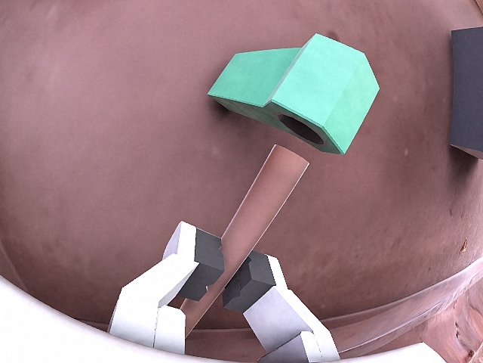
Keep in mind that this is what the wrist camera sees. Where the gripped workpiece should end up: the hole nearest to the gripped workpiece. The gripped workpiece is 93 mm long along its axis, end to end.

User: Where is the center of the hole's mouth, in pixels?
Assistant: (300, 129)

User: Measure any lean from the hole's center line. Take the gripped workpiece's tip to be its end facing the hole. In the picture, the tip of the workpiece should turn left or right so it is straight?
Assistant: right

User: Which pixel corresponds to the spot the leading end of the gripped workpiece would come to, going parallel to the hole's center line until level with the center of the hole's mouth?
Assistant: (306, 130)

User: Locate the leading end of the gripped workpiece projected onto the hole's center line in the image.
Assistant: (286, 151)

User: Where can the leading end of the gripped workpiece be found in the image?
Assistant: (292, 154)
